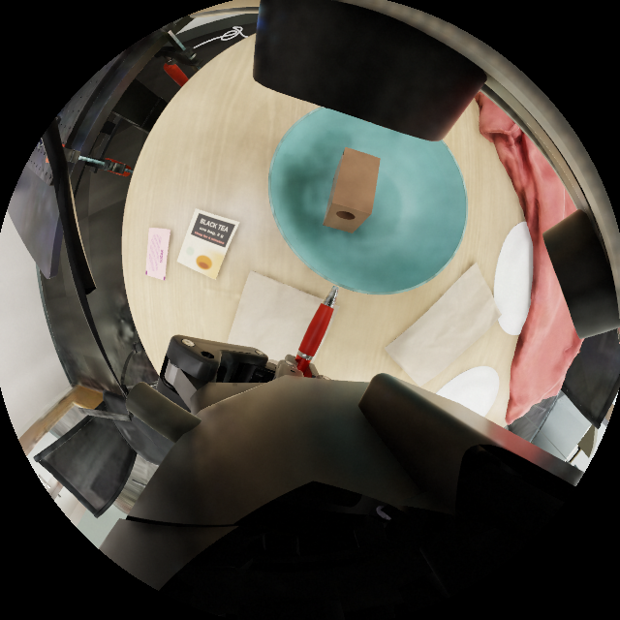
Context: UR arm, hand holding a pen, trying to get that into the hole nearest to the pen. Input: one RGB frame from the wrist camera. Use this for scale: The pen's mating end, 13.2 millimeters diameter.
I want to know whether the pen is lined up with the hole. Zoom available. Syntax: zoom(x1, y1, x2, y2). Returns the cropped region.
zoom(250, 170, 460, 380)
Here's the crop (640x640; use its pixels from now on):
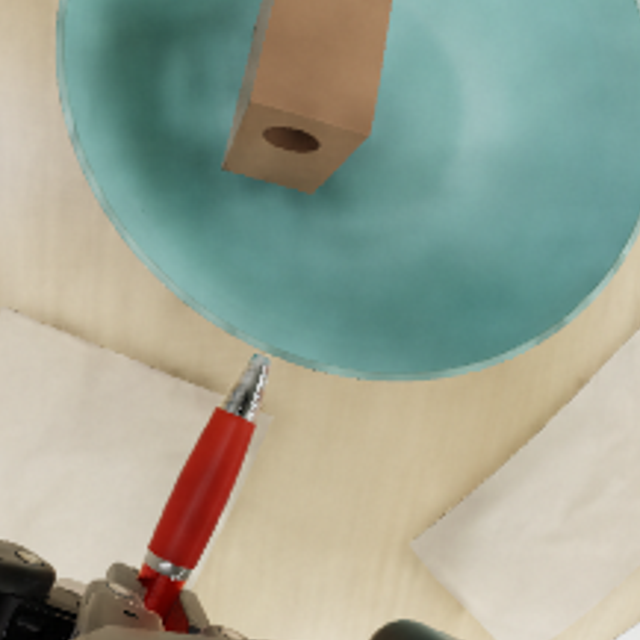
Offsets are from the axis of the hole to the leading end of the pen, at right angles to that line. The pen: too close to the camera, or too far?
Too close
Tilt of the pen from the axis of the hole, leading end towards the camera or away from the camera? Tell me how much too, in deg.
1° towards
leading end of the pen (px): (263,355)
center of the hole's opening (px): (291,139)
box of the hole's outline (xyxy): [262, 126, 320, 152]
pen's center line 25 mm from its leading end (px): (219,454)
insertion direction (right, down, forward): [0.23, -0.97, -0.05]
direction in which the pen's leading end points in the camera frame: [0.41, -0.91, -0.07]
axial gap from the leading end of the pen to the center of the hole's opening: 55.2 mm
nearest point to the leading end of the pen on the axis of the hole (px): (243,352)
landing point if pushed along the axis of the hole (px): (310,139)
